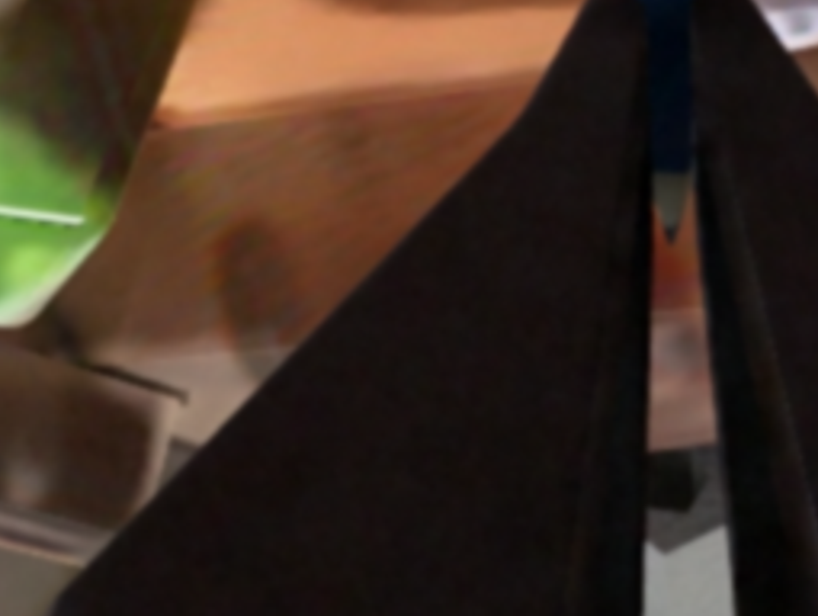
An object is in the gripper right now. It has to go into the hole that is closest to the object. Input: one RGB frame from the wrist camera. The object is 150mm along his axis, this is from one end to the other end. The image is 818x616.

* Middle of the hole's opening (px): [670, 476]
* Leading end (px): [671, 242]
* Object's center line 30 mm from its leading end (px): [668, 71]
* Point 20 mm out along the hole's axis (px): [665, 396]
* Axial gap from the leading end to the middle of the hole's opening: 54 mm
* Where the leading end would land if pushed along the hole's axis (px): [683, 488]
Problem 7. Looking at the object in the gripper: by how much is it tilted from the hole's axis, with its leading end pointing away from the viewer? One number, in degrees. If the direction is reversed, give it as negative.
5
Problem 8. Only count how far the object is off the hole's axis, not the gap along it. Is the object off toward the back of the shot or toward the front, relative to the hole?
Toward the front
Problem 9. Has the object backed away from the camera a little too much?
No
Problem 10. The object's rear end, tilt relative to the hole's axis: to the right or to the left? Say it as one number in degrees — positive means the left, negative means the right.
-1
